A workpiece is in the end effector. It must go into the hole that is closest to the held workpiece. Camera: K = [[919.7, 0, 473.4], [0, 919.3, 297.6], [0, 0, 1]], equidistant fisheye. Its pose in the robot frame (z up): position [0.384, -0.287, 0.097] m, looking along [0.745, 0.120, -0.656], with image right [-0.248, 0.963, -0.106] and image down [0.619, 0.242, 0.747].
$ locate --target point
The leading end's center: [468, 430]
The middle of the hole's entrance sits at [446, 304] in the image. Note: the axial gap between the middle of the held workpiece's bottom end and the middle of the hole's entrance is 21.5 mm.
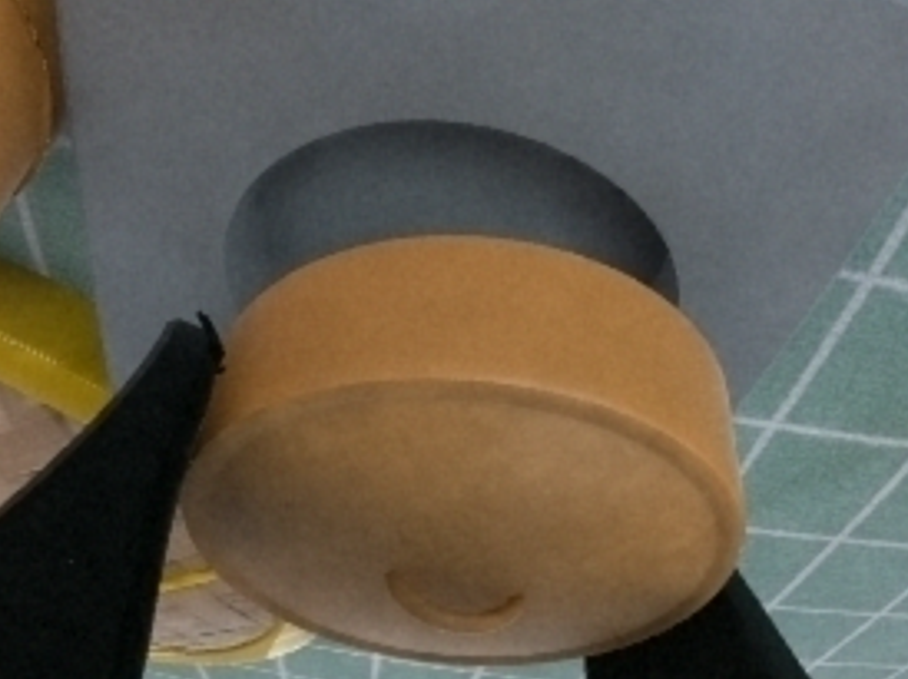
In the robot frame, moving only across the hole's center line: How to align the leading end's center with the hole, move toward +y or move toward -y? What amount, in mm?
-y, 4.7 mm
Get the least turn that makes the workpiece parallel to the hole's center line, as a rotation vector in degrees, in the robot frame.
[2, 4, 0]
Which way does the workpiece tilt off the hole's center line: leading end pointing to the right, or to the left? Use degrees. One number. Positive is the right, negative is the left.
-2
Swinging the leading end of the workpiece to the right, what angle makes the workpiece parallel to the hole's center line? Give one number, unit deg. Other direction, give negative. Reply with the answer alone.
2
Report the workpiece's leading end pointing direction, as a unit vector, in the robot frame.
[0.08, -0.03, -1.00]
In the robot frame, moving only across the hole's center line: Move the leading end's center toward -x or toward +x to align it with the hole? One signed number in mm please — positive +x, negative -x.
3.6
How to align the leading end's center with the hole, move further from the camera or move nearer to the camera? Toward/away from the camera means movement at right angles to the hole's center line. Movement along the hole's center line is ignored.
Further
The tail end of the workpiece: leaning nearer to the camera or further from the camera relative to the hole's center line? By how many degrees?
Nearer, 4°
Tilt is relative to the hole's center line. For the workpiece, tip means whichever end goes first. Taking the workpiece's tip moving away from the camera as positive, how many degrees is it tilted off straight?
4°
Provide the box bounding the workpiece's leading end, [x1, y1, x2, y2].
[215, 234, 727, 555]
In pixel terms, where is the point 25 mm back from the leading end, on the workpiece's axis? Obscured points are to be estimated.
[454, 620]
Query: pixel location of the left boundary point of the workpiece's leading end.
[216, 398]
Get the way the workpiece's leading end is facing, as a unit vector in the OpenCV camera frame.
[0.06, -0.70, 0.71]
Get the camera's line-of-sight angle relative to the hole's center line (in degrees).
50°
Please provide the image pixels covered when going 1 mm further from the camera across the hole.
4.8
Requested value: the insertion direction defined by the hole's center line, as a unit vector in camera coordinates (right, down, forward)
[0.11, -0.75, 0.66]
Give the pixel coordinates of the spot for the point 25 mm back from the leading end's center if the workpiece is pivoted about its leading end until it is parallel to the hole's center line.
[443, 625]
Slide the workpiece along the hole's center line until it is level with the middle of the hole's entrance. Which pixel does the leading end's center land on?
[486, 296]
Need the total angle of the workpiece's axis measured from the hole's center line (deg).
5°
